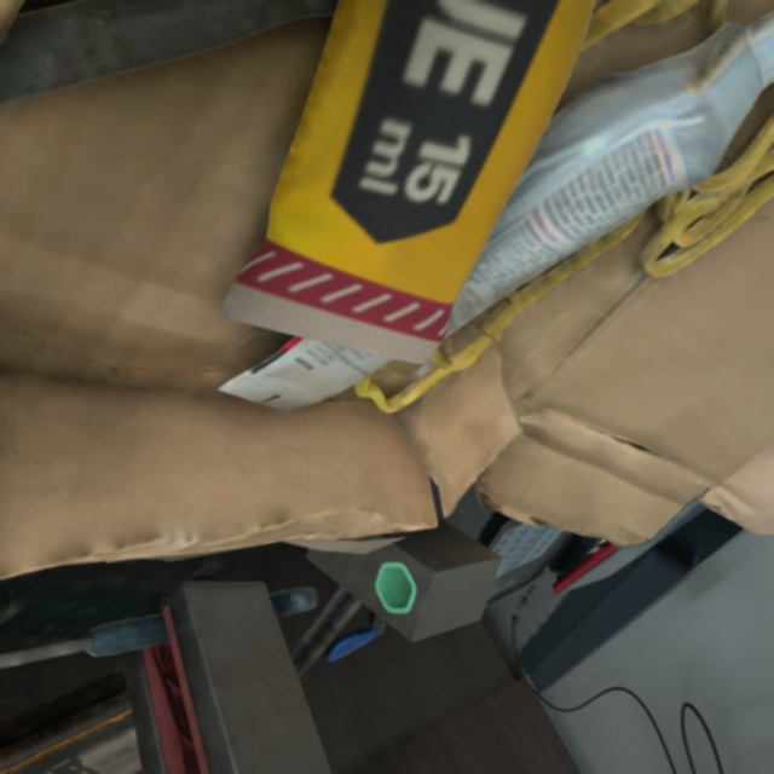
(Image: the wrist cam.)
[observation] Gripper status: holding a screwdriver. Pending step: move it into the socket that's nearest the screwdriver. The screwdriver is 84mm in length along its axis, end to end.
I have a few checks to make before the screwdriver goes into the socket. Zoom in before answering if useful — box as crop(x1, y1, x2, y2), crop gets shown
crop(240, 510, 480, 750)
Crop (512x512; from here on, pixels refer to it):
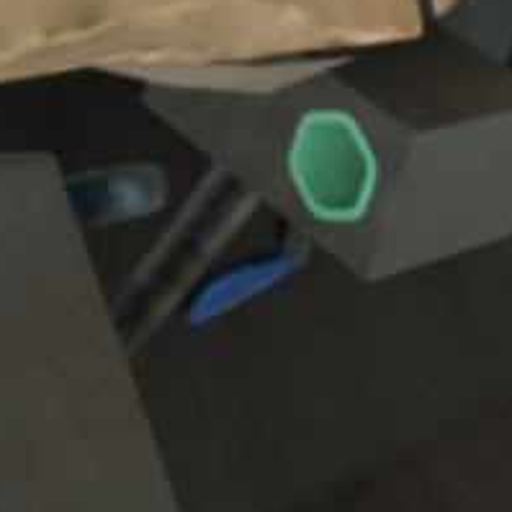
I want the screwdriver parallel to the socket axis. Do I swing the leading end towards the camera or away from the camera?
towards
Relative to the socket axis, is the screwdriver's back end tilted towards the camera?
yes
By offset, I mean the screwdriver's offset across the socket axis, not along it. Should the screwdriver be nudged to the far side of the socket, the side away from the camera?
Yes
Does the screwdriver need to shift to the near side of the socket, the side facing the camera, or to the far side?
far
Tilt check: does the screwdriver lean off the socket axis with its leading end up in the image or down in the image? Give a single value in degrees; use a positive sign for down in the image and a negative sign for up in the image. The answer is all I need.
0
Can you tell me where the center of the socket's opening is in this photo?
x=331, y=165
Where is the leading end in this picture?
x=155, y=185
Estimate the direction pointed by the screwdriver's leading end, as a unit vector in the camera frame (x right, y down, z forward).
[0.58, 0.10, 0.81]
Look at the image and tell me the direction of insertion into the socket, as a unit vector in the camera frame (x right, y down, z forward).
[0.66, 0.06, 0.75]
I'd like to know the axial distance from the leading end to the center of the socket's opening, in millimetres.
31.6 mm
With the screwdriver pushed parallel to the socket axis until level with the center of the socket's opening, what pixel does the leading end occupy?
x=357, y=141
